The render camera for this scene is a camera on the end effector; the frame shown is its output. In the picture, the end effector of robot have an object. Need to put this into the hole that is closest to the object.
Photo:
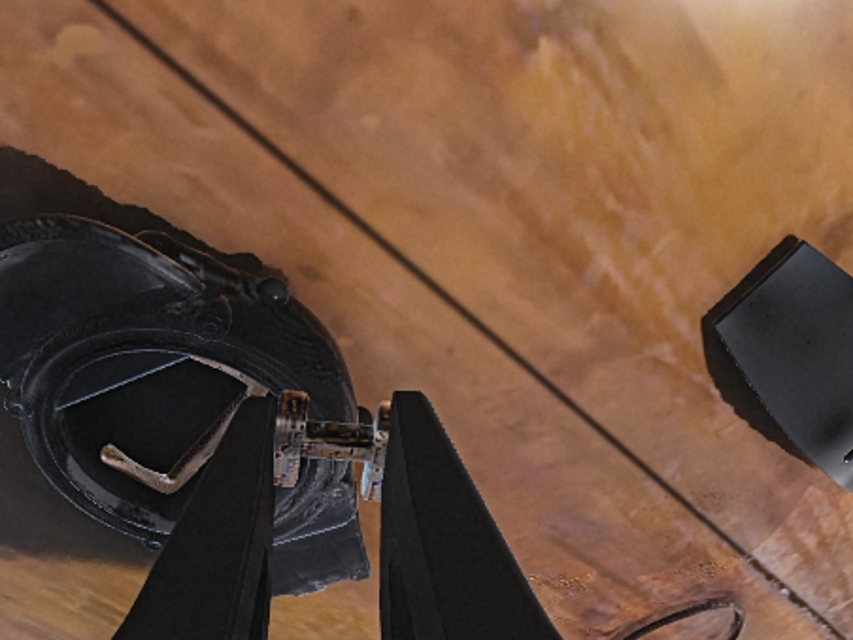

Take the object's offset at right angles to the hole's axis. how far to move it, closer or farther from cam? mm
farther, 15.3 mm
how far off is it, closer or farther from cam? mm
closer, 15.3 mm
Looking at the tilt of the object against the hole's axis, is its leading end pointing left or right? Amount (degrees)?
0 degrees
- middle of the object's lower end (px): (335, 437)
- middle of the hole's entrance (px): (177, 454)
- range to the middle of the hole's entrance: 9.8 cm
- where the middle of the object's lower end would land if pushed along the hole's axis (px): (336, 393)
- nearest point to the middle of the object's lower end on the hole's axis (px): (167, 496)
